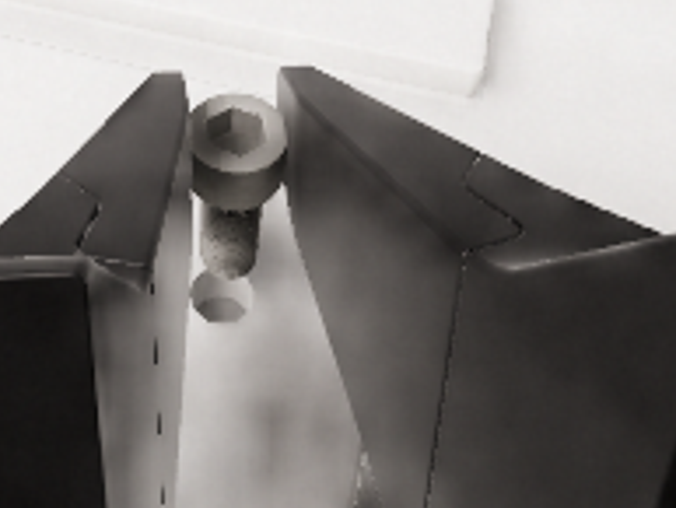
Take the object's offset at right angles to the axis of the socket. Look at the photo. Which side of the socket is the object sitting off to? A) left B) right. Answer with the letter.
B

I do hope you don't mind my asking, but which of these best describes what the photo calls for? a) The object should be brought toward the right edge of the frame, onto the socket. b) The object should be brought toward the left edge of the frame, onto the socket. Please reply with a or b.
b

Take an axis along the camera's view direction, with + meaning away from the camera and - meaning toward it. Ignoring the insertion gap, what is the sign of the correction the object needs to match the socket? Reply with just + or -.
-

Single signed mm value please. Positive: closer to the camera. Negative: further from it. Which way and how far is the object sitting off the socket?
-4.1
